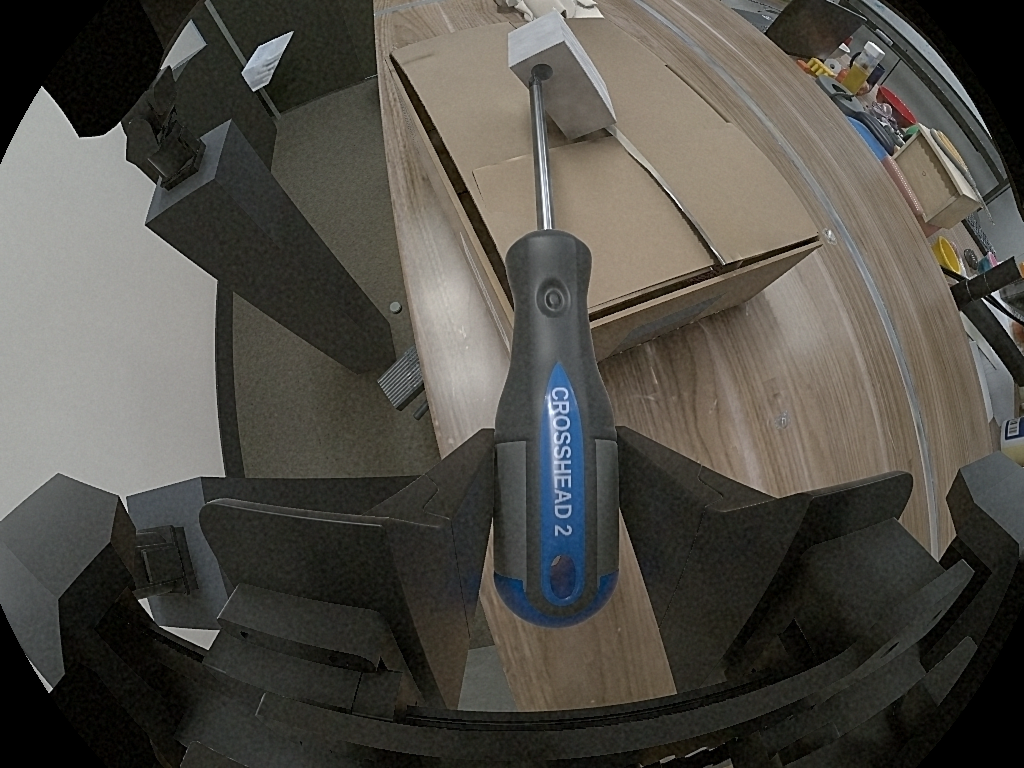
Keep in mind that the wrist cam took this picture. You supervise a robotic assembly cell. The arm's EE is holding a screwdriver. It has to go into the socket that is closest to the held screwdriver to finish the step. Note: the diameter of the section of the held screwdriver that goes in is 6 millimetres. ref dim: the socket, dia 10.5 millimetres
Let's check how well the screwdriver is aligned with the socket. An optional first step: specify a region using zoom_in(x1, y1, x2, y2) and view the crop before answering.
zoom_in(470, 20, 570, 120)
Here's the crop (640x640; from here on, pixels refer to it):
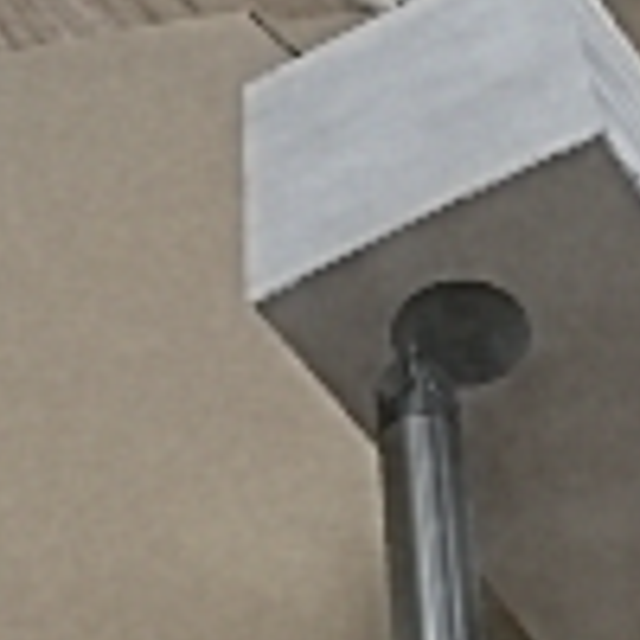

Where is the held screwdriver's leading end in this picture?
x=412, y=353

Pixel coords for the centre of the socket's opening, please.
x=460, y=334

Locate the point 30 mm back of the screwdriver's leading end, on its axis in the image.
x=431, y=569

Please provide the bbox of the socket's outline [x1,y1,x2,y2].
[390, 279, 530, 387]

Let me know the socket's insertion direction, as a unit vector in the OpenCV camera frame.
[-0.01, -0.98, 0.22]

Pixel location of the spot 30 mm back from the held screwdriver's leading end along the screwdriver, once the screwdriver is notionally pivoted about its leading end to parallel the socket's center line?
x=432, y=571

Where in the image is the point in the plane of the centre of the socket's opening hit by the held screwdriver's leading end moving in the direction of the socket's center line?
x=410, y=335

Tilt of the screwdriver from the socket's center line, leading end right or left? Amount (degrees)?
0 degrees

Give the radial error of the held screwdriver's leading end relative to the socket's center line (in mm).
4 mm
